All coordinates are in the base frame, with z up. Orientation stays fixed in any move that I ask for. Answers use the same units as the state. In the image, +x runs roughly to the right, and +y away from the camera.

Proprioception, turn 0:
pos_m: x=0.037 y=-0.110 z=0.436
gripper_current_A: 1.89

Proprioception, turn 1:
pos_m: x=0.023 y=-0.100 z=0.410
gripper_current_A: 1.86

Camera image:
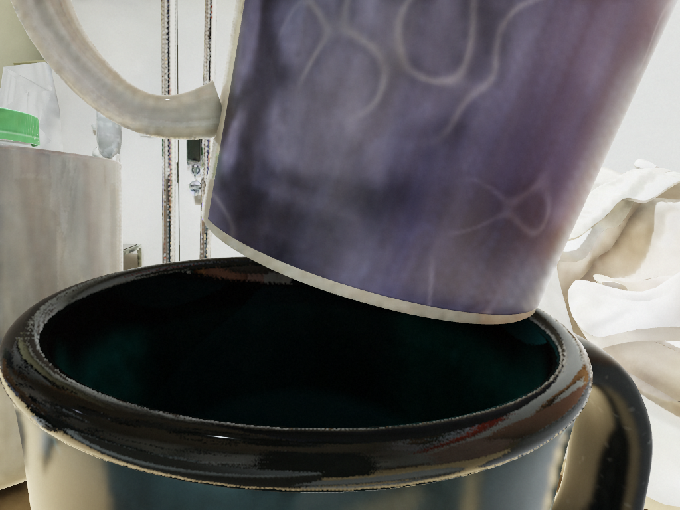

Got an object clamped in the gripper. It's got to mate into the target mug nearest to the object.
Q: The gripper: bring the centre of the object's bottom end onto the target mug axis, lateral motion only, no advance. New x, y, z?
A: x=0.012 y=-0.107 z=0.410

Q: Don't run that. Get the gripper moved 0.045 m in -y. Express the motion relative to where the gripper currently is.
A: x=0.000 y=-0.045 z=0.000

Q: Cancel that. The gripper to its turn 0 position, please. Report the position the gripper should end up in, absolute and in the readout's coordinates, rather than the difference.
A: x=0.037 y=-0.110 z=0.436
